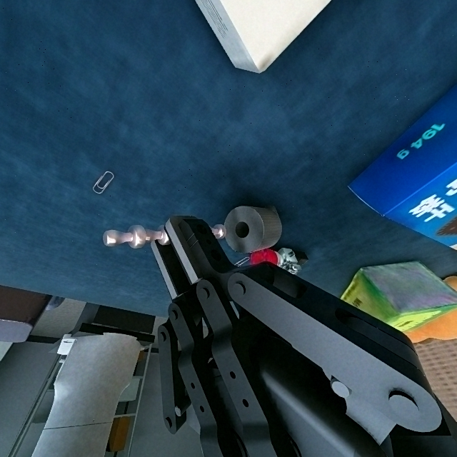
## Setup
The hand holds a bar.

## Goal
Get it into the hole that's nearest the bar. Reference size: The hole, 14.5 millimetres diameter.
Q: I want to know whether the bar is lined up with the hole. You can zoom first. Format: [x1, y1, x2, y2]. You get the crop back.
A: [160, 180, 260, 280]
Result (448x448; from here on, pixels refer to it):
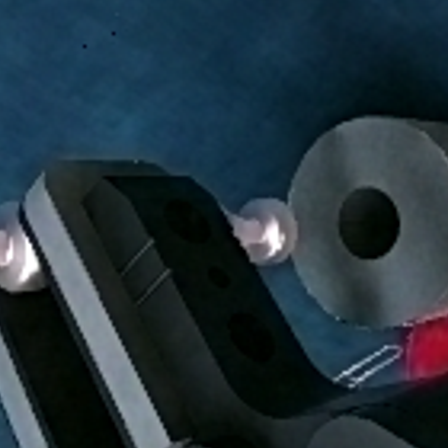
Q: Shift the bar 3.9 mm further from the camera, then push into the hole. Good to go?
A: No. That move goes the wrong way. Move the bar 3.9 mm nearer to the camera. Then push it straight in.
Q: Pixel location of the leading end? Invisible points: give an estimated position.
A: (273, 230)
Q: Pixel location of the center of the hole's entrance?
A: (367, 223)
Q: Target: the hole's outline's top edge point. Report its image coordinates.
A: (364, 186)
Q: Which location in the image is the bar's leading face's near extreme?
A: (299, 228)
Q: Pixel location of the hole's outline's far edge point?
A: (337, 225)
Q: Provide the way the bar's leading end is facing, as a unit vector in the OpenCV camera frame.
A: [0.61, -0.03, 0.79]
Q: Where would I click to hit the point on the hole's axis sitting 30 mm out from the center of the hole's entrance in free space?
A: (268, 231)
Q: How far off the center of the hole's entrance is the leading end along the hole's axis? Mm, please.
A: 24.2 mm
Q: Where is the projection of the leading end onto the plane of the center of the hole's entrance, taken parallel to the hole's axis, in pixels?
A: (351, 224)
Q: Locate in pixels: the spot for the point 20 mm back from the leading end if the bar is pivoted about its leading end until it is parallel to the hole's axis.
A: (190, 237)
